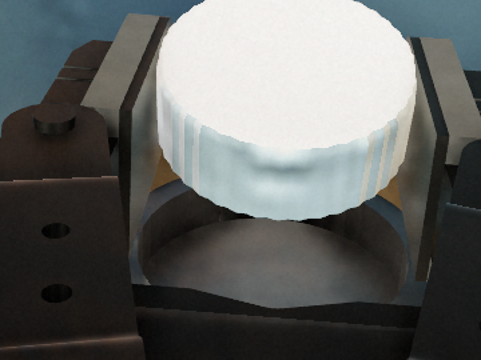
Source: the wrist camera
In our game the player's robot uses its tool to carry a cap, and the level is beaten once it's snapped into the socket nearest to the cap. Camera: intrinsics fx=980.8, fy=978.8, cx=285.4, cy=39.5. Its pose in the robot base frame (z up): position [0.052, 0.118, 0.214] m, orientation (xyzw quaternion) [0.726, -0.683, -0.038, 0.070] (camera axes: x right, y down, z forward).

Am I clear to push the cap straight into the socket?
Not yet. Tilt the cap's tail end 16 degrees away from the viewer, pivoting on its leading end. Move the cap 6 mm toward the viewer. Then push it straight in.

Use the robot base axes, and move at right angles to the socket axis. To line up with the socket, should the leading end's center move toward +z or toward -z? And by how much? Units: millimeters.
+z, 6 mm

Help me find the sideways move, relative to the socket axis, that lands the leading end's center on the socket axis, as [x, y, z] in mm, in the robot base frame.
[-1.4, 0.3, 5.8]

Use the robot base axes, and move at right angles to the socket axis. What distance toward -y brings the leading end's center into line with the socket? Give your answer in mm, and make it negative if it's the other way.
0

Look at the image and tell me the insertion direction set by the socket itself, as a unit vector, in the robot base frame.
[-0.97, 0.00, -0.24]

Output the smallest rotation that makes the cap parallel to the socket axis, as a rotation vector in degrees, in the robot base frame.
[0, 16, -1]

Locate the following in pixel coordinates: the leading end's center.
[282, 126]

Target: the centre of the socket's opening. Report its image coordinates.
[273, 246]

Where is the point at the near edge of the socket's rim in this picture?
[266, 335]

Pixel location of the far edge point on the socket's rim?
[279, 178]

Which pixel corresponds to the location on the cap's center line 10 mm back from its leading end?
[286, 77]

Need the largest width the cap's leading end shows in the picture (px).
250 px

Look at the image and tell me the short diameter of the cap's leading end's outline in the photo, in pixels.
173 px

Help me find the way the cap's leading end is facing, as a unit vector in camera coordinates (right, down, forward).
[-0.06, 0.78, 0.62]

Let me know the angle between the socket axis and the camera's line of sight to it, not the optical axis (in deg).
56 degrees

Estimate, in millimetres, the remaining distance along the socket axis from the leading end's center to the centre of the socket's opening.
18 mm

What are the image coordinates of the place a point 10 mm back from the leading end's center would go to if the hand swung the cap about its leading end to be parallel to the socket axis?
[287, 68]

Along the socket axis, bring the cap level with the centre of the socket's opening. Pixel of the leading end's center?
[274, 225]

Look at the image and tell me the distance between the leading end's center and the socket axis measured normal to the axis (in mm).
6 mm
